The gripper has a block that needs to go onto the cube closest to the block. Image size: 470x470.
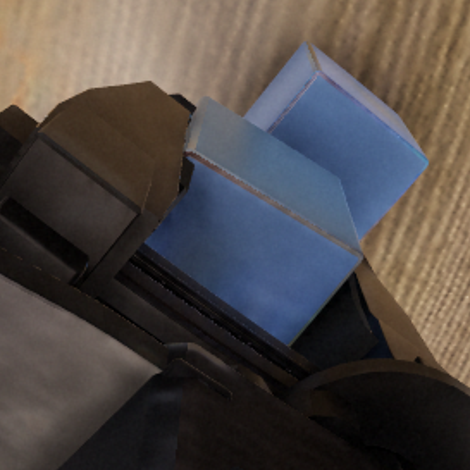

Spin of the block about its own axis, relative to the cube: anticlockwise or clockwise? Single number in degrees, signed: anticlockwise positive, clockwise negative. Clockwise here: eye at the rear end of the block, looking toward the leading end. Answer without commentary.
5
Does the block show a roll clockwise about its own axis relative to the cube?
No
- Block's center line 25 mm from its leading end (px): (220, 267)
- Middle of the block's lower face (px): (228, 199)
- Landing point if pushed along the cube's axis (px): (229, 188)
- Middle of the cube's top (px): (326, 178)
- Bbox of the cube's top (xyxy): [214, 68, 436, 274]
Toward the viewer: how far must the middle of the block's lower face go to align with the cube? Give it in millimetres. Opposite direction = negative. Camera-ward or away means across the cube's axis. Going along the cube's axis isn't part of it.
0.5
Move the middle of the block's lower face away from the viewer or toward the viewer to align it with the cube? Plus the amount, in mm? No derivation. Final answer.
Toward, 0.5 mm
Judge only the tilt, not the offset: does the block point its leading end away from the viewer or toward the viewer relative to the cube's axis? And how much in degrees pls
Away, 2°
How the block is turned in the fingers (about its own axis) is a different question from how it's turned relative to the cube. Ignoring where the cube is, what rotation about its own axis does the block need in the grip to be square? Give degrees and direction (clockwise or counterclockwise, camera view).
7° clockwise
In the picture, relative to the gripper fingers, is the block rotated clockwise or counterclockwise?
It's rotated counterclockwise.
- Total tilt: 2°
